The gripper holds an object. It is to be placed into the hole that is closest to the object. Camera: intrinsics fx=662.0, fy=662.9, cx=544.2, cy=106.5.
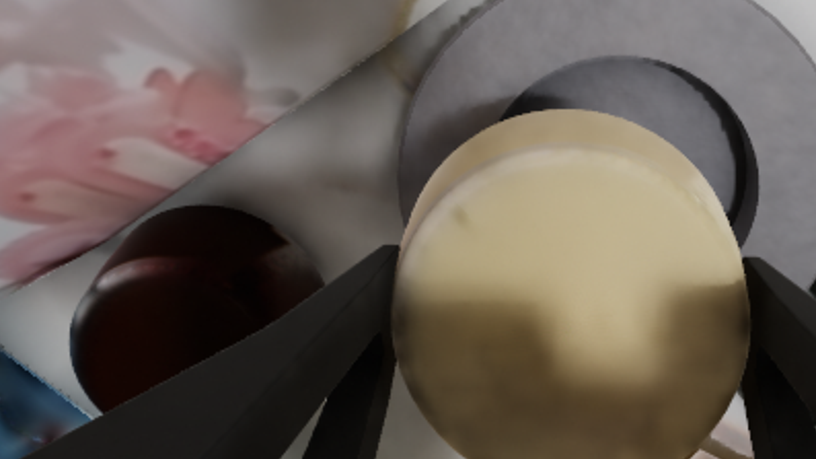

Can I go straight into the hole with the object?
Not yet. Swing the object's tail end 10 degrees away from the camera, pivoting on its leading end. Shift the object 12.4 mm right and 3.2 mm towards the camera. Then slide it straight in.
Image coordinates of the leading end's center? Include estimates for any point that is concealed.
(568, 273)
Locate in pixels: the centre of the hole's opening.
(618, 191)
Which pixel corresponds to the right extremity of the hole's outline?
(759, 180)
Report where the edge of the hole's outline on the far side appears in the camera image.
(627, 316)
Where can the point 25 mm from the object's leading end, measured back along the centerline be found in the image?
(567, 321)
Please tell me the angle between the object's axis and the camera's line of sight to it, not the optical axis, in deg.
17 degrees
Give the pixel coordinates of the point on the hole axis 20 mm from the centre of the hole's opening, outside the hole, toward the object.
(624, 224)
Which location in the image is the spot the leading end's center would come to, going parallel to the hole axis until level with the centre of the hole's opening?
(569, 207)
